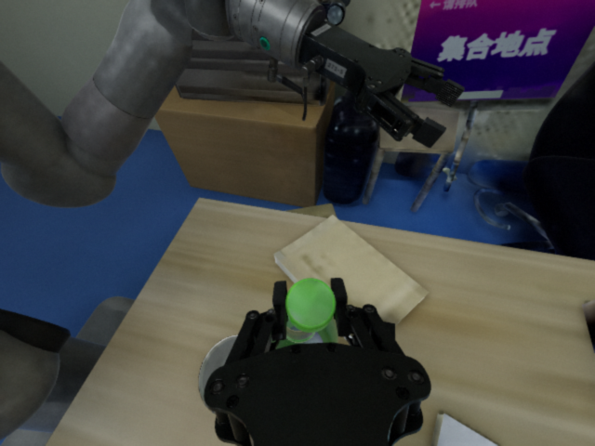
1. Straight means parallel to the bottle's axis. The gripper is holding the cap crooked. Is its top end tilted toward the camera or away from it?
toward
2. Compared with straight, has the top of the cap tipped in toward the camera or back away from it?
It has tipped 8 degrees in toward the camera.
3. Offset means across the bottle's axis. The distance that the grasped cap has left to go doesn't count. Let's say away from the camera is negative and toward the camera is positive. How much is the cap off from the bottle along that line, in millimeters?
-1.9 mm
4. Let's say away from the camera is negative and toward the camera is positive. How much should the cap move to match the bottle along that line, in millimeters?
+1.9 mm
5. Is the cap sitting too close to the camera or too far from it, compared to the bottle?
Too far
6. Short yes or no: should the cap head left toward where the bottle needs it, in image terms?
Yes
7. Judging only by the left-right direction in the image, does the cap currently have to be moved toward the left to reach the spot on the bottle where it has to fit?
Yes
